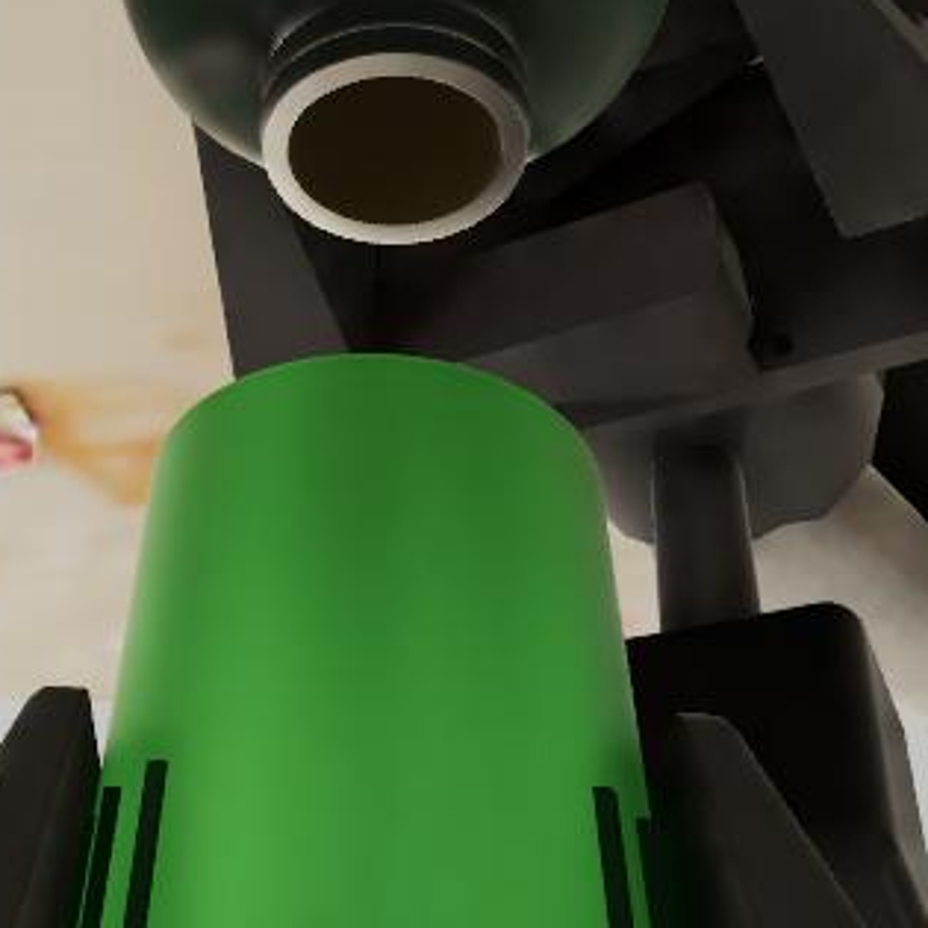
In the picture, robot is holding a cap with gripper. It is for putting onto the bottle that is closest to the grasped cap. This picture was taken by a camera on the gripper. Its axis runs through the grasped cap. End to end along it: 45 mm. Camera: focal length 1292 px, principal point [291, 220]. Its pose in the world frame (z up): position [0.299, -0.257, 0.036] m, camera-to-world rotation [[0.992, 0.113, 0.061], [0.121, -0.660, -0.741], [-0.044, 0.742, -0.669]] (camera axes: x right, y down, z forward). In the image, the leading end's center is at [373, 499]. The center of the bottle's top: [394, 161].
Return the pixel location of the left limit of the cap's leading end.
[153, 496]

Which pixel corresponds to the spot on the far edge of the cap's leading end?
[375, 619]

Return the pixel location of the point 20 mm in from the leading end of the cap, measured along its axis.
[370, 734]

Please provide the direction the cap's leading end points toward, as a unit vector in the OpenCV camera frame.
[0.06, -0.67, 0.74]

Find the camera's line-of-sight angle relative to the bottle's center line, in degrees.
45.3

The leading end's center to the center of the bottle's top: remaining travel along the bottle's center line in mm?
33 mm

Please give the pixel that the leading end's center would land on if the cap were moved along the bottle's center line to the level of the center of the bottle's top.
[374, 206]

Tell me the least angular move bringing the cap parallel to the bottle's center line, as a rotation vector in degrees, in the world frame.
[6, 2, 0]

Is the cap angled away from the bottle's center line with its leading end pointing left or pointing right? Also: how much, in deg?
0.5° right

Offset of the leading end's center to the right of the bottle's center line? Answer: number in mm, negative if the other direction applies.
-2

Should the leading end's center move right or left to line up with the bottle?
right

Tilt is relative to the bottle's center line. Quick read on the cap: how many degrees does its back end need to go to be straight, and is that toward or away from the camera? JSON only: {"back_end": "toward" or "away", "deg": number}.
{"back_end": "away", "deg": 6.0}

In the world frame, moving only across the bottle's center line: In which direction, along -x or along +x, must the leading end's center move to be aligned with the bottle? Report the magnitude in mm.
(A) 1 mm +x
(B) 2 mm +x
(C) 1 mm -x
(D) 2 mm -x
A

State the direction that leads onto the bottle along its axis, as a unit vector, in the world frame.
[0.00, 0.00, -1.00]

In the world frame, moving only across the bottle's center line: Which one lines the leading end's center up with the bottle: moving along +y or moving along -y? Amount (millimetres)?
7 mm +y

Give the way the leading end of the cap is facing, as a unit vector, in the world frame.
[0.03, -0.10, -0.99]

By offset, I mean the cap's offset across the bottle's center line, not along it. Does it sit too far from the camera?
Yes.

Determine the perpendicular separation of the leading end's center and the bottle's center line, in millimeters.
7
